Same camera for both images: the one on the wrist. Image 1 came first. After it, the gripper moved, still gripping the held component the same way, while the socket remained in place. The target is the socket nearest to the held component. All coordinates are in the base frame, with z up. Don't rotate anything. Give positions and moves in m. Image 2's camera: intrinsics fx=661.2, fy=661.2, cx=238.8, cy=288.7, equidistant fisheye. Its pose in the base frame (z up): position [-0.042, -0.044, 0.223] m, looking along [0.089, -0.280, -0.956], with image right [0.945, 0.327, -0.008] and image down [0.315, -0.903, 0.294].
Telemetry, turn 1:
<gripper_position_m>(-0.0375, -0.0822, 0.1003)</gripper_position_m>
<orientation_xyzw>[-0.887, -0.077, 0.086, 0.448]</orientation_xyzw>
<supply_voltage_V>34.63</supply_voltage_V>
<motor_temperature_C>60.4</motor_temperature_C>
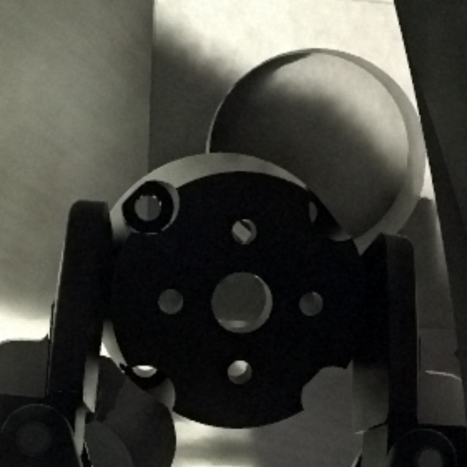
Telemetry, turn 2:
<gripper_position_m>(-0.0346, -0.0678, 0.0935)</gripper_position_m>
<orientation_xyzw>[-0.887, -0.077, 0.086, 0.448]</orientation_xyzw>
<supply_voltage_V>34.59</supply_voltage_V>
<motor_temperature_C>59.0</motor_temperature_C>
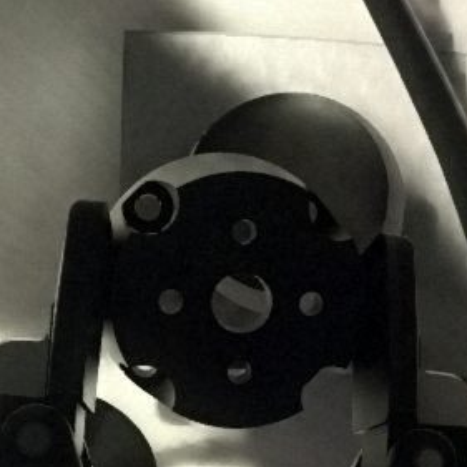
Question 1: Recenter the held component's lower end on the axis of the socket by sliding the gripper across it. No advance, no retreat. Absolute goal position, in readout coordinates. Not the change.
(-0.0211, -0.0491, 0.0935)
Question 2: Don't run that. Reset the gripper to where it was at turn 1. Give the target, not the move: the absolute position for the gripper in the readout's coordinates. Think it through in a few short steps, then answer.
Now at (-0.0346, -0.0678, 0.0935)
Move by (-0.0029, -0.0144, 0.0068)
x: -0.0346 - 0.0029 = -0.0375
y: -0.0678 - 0.0144 = -0.0822
z: 0.0935 + 0.0068 = 0.1003
Final answer: (-0.0375, -0.0822, 0.1003)
